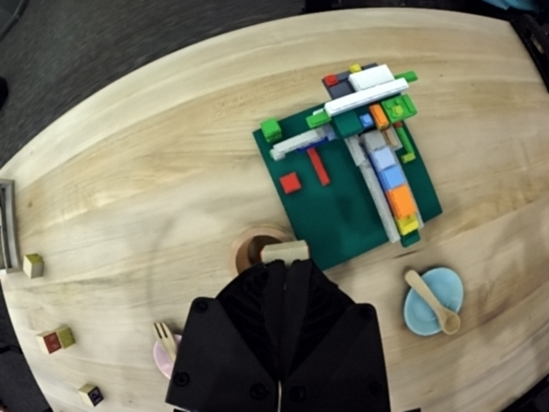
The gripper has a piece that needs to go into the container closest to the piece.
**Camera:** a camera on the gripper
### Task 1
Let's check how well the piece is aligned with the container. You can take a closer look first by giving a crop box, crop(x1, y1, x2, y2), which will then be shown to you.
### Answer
crop(210, 160, 420, 370)
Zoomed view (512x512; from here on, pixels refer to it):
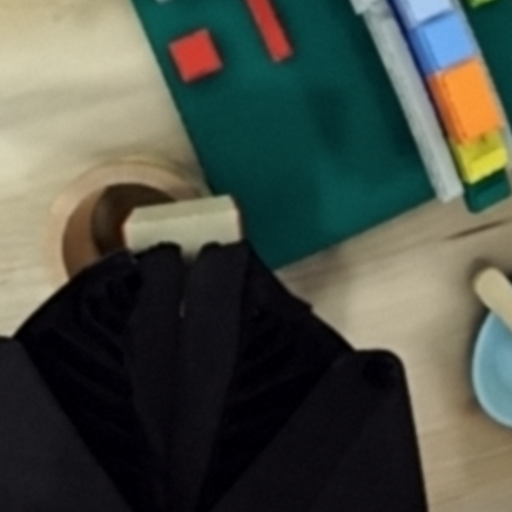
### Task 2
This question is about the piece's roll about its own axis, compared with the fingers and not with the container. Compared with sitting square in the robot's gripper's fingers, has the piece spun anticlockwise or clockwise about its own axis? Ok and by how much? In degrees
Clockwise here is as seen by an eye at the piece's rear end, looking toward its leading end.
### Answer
anticlockwise, 10°
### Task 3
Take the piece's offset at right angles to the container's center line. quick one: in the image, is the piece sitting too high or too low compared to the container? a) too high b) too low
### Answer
a
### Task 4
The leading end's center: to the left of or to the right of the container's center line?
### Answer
right
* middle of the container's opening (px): [129, 251]
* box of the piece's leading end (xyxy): [132, 194, 243, 299]
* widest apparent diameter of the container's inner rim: 138 px
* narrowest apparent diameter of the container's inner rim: 132 px
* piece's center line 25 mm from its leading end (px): [188, 268]
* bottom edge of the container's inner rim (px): [129, 317]
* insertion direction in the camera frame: [0.09, 0.03, 1.00]
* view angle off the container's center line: 14°
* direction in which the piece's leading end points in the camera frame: [0.06, 0.01, 1.00]
